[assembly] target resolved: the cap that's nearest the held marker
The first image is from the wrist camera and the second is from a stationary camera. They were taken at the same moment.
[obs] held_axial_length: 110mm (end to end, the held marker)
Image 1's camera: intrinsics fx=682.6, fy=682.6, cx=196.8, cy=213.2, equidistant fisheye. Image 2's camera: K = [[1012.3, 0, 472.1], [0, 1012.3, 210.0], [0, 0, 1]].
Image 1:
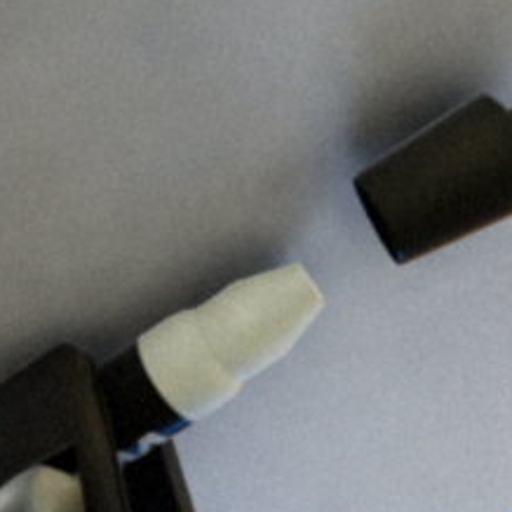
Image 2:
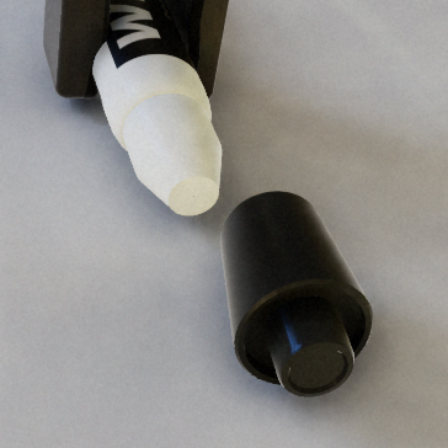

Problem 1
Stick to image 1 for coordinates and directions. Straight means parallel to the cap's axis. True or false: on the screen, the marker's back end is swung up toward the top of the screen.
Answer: False
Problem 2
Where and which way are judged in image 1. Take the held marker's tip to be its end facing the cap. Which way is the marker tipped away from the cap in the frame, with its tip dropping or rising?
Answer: rising
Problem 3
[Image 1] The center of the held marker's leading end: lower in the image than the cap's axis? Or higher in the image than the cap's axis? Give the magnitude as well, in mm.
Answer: 3.8 mm lower
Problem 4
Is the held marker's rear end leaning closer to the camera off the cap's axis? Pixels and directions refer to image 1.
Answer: No
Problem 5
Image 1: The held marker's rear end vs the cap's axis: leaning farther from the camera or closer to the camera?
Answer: Farther
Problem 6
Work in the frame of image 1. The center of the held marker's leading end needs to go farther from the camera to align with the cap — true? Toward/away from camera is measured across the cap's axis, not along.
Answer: No
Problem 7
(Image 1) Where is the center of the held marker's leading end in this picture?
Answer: (311, 282)
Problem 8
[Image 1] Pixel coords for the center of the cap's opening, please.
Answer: (377, 220)
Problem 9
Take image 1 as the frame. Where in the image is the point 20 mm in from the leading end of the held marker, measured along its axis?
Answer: (210, 350)
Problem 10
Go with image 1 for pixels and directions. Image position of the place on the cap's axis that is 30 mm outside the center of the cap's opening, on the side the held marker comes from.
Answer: (200, 312)
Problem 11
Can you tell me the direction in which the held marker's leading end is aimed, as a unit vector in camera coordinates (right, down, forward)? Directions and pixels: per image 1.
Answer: [0.81, -0.57, -0.13]
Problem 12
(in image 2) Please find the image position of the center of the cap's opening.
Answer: (271, 232)
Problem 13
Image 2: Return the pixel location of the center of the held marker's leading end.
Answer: (193, 196)
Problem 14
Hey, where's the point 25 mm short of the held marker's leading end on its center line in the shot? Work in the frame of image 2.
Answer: (158, 107)
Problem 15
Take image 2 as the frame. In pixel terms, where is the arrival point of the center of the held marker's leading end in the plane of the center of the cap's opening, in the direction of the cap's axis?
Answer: (206, 246)
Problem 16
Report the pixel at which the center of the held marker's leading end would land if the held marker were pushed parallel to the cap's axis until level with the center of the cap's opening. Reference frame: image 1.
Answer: (383, 244)
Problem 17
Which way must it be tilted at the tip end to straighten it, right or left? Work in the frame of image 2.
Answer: left
